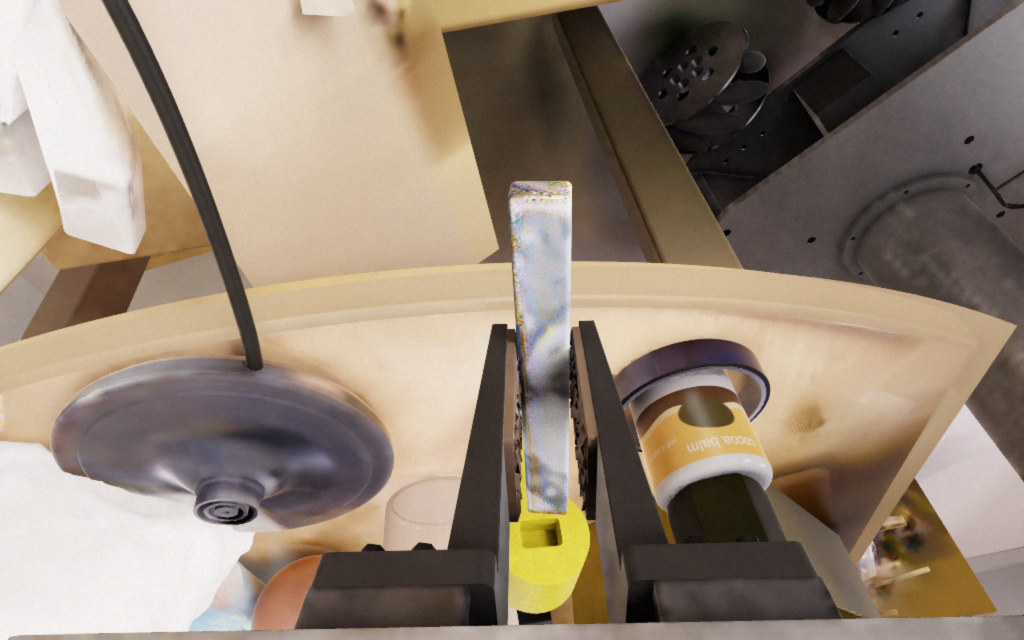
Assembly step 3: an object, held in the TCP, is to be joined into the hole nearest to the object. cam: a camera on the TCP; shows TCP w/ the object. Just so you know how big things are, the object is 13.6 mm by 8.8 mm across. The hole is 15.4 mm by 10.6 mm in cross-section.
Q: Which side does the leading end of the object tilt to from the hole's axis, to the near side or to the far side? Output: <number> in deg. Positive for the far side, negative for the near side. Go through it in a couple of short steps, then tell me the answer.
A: If it were straight, the object would be seen about 26° from end-on
It's seen about 33° from end-on
Its back end leans 33 - 26 = 7° to the far side, so its leading end points to the near side
Answer: -7
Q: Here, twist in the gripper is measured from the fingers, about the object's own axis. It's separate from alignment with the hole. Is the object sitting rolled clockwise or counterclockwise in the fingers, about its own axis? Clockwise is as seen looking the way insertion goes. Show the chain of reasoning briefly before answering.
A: Across its leading end, its midline runs from (528, 502) to (568, 505)
Square in the fingers, that would run from (528, 504) to (567, 503)
So it's rolled about 6° clockwise
Answer: clockwise
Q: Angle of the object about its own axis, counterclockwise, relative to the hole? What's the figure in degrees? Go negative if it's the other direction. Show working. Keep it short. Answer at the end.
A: Across its leading end, its midline runs from (528, 502) to (568, 505)
Matched to the hole, that would run from (528, 506) to (567, 501)
So it's rolled about 12° clockwise
Answer: -12
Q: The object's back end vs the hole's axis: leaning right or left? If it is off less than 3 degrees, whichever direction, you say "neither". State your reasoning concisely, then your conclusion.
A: Leading end at (548, 503)
50 mm back along its center line: (545, 404)
If it were straight, that would be at (566, 424)
The difference has a component of 25.6 px left
At about 3.55 px/mm, that's 25.6 / 3.55 = 7.2 mm
Its back end leans asin(7.2 / 50) = 8° that way, so its leading end points right
Answer: left
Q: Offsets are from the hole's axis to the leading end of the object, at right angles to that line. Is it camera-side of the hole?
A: Yes.
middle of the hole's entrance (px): (541, 533)
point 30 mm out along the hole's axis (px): (549, 496)
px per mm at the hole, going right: 2.7
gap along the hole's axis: 27.8 mm
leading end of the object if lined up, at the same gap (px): (548, 499)
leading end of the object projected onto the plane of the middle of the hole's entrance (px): (540, 536)
